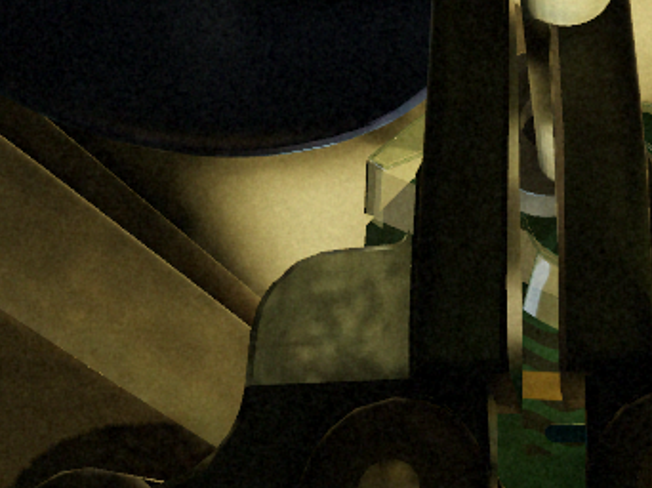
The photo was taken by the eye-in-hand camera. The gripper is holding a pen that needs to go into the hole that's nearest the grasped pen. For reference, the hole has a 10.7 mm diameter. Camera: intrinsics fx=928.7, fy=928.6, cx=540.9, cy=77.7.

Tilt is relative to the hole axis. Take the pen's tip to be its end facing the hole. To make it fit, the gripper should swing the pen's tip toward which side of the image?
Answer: Left
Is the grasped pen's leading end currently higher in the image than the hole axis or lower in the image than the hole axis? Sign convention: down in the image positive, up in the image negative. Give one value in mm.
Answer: 8.3
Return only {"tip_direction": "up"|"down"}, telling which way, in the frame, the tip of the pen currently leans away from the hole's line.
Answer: {"tip_direction": "down"}
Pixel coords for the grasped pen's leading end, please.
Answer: [562, 160]
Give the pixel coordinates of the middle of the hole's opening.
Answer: [550, 120]
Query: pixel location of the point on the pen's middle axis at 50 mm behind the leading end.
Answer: [563, 81]
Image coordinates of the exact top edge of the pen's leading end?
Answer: [562, 136]
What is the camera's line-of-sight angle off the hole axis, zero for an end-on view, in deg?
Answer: 11.1°
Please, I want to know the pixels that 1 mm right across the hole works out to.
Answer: 5.6
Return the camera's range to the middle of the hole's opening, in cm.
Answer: 16.6 cm
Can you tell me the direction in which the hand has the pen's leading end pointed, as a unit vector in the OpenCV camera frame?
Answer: [0.02, 0.27, 0.96]
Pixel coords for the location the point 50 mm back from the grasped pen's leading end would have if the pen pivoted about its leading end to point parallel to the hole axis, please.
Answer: [577, 95]
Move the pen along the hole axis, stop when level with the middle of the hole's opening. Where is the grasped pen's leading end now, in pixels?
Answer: [560, 166]
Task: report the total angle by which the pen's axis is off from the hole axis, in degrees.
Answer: 2.7°
